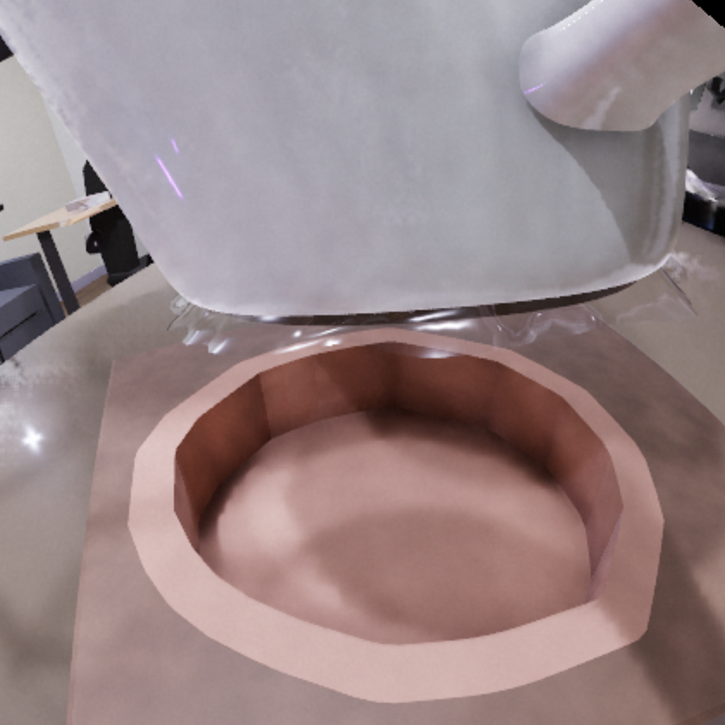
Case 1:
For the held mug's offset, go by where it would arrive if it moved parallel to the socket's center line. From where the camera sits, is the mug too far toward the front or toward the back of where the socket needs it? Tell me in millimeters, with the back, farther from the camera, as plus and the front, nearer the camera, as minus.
+7 mm
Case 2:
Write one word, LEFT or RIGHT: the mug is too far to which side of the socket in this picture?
RIGHT
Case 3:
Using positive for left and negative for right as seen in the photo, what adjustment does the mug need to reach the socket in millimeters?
+4 mm
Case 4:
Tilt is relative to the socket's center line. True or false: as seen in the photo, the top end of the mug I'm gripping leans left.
True
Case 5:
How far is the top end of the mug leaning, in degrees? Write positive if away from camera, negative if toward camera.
+2°
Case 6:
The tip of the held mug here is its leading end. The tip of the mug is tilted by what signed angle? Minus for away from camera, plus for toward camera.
+2°
